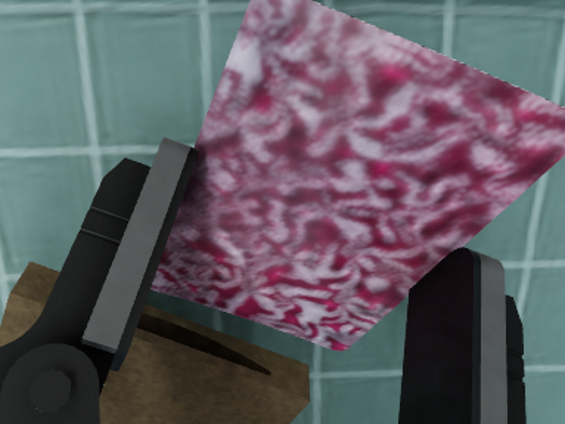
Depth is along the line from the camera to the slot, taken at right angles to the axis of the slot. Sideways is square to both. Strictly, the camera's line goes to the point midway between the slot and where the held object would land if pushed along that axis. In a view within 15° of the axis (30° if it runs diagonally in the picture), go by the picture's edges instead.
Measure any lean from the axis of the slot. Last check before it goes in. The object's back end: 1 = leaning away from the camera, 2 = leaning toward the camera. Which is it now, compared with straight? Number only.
2
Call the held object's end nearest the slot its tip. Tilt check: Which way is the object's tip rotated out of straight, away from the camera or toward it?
The tip is rotated 12° away from the camera.
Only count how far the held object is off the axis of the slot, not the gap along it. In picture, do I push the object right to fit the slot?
No
